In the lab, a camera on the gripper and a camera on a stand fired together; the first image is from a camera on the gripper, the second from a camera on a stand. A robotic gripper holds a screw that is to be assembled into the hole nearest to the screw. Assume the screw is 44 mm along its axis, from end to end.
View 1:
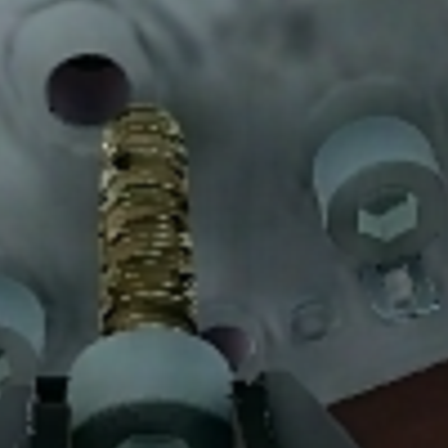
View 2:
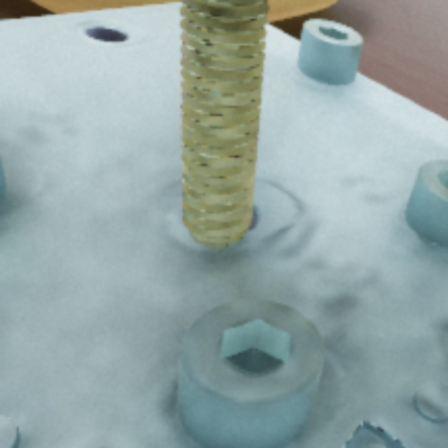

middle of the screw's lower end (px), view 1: [144, 128]
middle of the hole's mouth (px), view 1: [88, 92]
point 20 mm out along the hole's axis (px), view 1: [85, 208]
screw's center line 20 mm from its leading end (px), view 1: [148, 256]
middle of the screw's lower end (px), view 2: [219, 233]
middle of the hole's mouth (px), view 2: [227, 214]
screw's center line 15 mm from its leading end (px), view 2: [222, 129]
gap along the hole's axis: 0.0016 m
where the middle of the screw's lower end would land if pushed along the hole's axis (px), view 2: [218, 243]
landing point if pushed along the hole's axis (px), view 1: [144, 120]
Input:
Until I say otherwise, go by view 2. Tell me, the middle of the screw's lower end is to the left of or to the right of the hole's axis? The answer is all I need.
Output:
left
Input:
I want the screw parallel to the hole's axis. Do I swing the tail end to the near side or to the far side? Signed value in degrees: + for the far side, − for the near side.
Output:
0.3
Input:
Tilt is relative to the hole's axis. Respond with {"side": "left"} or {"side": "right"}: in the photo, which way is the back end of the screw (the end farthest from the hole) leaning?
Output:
{"side": "left"}
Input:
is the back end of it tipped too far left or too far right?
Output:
left
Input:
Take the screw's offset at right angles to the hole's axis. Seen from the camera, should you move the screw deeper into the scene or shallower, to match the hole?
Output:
Deeper
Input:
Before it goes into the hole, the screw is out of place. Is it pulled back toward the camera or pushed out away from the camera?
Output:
Pulled back
